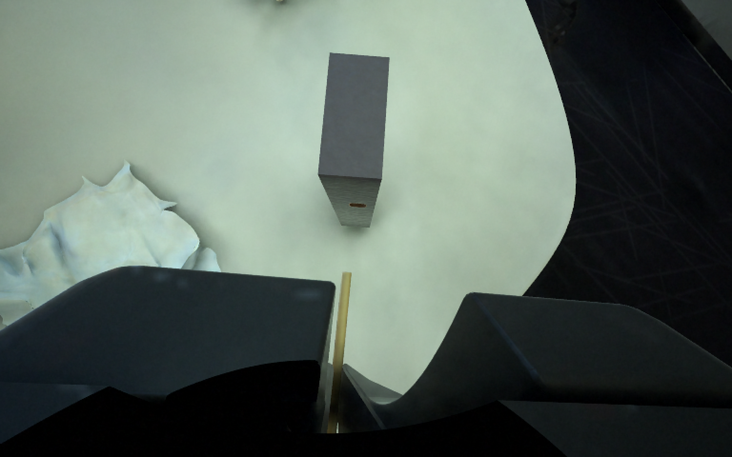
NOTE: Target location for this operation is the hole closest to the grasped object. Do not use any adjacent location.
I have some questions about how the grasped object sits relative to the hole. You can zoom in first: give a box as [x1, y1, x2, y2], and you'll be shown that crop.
[250, 190, 410, 350]
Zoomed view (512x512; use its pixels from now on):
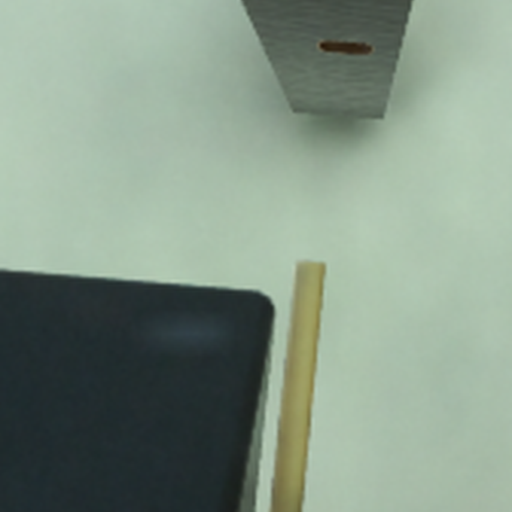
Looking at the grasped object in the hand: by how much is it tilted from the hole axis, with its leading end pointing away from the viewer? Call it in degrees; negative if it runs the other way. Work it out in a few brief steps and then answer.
If it were straight, the grasped object would be seen about 91° from end-on
It's seen about 93° from end-on
Its tail end leans 93 - 91 = 2° away from the viewer, so its leading end points toward the viewer
Answer: -2
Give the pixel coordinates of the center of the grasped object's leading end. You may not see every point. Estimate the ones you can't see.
(310,261)
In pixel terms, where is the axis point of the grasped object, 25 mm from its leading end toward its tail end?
(292,449)
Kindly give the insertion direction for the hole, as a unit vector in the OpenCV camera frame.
[0.07, -0.99, 0.14]
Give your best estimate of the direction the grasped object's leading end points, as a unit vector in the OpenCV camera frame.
[0.09, -0.99, 0.12]
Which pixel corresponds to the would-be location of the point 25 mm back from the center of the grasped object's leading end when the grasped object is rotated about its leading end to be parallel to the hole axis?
(295,450)
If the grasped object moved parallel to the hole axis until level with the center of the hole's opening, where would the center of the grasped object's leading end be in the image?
(327,41)
